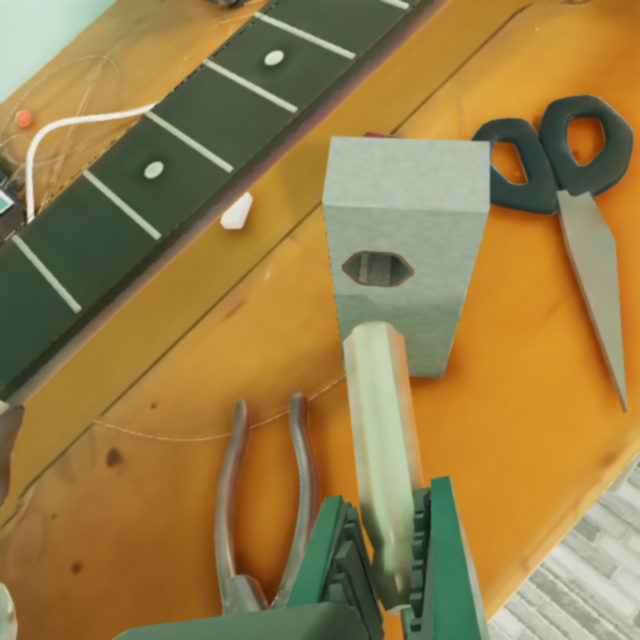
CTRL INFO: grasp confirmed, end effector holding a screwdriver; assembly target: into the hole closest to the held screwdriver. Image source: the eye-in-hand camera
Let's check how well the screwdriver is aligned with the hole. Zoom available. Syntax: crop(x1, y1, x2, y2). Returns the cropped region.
crop(220, 180, 610, 570)
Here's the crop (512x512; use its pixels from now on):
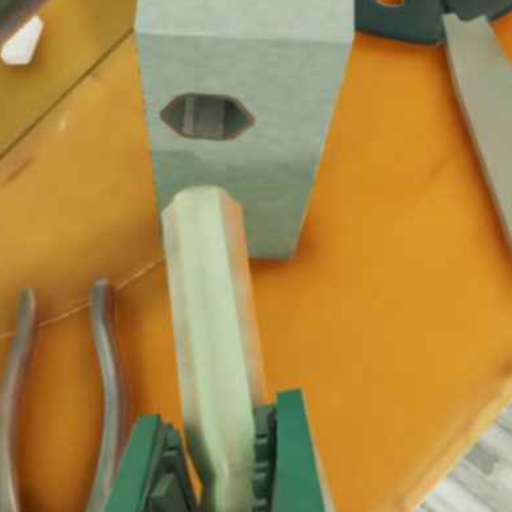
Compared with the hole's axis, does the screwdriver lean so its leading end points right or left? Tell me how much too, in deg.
10° left
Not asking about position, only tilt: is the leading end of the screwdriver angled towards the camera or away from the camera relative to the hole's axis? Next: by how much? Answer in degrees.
12° away
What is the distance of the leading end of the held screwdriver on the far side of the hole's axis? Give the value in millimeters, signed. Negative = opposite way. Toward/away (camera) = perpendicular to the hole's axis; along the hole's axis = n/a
-1.7
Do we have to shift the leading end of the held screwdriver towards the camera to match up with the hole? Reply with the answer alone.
No
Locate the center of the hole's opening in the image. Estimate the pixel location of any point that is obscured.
(207, 118)
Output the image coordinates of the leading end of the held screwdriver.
(199, 199)
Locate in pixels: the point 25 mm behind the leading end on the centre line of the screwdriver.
(214, 309)
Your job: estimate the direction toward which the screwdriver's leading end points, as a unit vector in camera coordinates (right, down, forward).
[-0.06, -0.79, 0.61]
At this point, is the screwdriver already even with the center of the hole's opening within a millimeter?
No
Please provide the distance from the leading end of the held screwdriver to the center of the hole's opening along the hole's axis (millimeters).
20.0
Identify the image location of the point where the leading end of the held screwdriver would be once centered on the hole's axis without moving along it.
(199, 202)
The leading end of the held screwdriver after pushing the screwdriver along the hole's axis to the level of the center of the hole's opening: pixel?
(207, 113)
